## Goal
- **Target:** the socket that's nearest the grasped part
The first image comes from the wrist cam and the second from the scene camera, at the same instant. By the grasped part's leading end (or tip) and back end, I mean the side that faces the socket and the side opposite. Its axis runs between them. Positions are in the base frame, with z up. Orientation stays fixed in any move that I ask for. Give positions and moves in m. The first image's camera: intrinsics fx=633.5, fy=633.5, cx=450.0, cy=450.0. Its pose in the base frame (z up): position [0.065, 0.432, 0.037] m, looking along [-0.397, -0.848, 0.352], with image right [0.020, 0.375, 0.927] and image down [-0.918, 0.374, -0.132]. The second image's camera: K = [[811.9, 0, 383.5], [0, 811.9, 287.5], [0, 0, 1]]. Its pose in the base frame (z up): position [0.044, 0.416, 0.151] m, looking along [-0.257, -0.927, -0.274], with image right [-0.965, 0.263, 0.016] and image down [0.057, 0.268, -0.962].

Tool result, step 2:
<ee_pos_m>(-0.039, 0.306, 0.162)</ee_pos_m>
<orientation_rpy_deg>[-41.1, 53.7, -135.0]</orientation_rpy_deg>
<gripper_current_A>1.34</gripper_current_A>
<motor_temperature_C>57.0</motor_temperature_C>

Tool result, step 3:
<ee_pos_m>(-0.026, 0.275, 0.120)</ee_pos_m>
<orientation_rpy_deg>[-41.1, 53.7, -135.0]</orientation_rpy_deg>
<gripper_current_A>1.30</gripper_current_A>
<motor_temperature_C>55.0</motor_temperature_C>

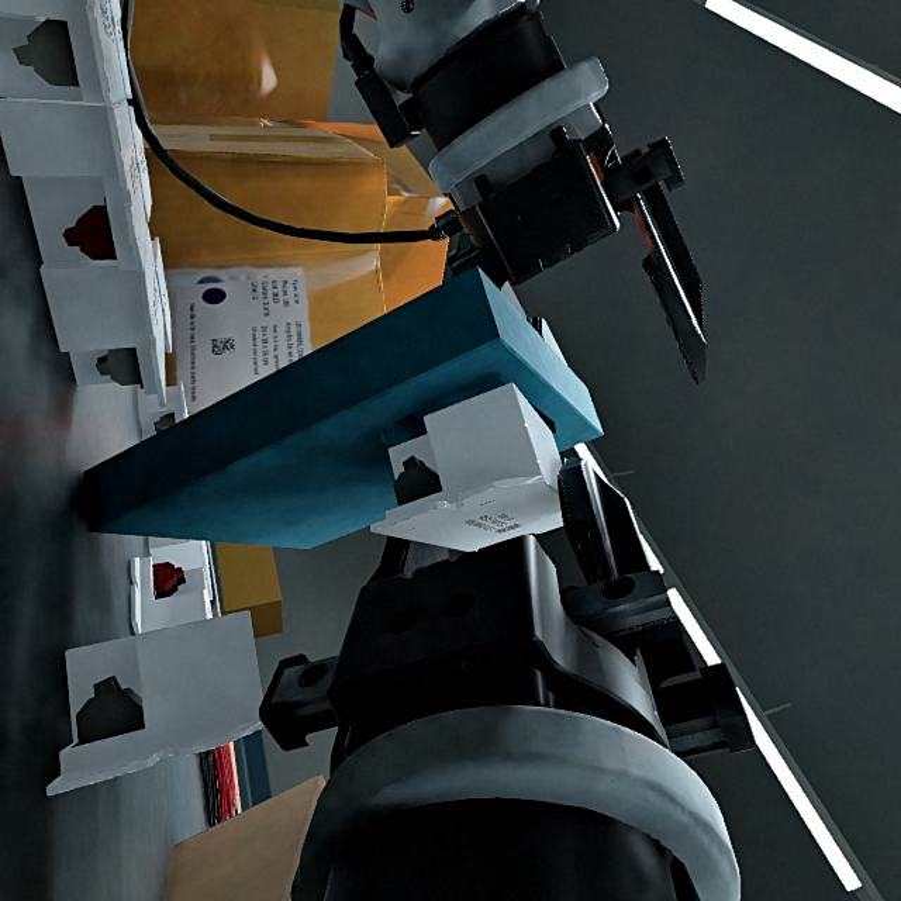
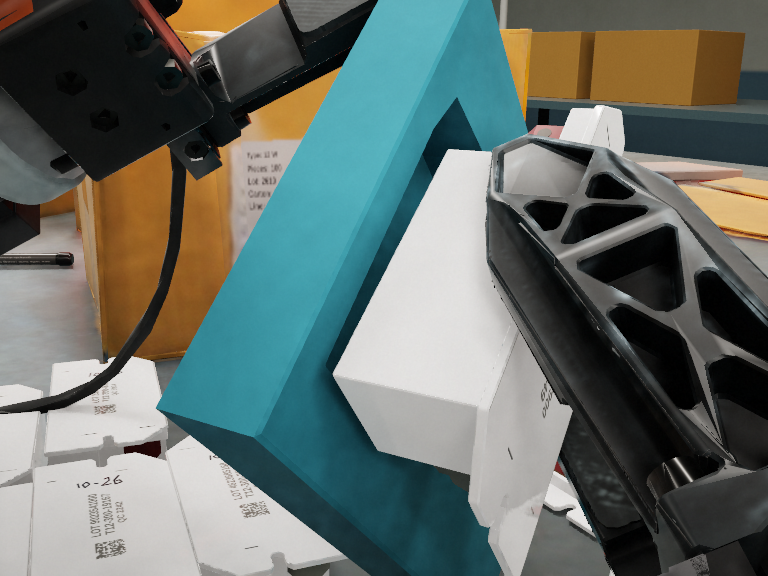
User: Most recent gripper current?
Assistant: 1.30 A
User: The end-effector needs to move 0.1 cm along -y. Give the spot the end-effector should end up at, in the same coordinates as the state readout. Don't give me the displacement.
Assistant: (-0.026, 0.274, 0.120)
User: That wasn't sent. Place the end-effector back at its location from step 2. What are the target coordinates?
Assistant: (-0.039, 0.306, 0.162)
